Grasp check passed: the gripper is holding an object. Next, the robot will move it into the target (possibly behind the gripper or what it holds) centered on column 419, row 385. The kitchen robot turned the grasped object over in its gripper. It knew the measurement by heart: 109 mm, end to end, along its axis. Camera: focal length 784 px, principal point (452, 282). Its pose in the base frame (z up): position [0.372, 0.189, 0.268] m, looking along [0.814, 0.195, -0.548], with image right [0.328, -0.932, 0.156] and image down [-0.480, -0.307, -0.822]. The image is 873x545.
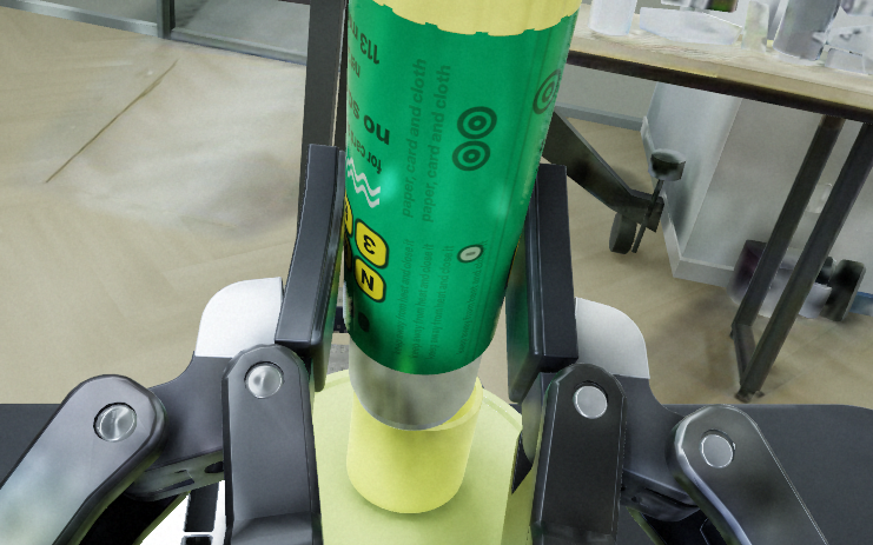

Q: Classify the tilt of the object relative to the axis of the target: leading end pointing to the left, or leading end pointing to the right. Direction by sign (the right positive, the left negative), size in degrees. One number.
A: 1

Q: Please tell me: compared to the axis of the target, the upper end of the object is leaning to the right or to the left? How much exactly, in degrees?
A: Left, 1°

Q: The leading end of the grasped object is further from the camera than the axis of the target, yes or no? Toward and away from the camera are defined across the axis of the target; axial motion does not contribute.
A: No

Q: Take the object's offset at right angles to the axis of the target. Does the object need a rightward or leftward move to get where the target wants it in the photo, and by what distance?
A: Rightward, 2.0 mm

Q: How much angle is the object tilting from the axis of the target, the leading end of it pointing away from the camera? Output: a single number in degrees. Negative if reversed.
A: 15

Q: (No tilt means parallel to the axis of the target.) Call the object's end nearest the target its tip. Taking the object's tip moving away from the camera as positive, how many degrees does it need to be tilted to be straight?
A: -15°

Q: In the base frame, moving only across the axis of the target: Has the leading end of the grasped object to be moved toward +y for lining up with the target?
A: Yes

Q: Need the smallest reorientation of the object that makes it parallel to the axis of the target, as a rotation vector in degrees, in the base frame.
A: [-3, 15, 0]

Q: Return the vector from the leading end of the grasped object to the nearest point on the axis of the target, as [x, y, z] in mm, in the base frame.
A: [13.7, 1.6, 0.0]
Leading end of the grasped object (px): (411, 381)
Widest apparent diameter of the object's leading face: 115 px
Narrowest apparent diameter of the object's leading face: 96 px
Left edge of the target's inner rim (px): (362, 375)
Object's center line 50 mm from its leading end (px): (433, 217)
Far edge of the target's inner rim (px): (425, 349)
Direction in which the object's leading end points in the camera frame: [-0.12, 0.65, 0.75]
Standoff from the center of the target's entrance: 12.3 mm
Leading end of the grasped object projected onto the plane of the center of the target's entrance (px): (404, 423)
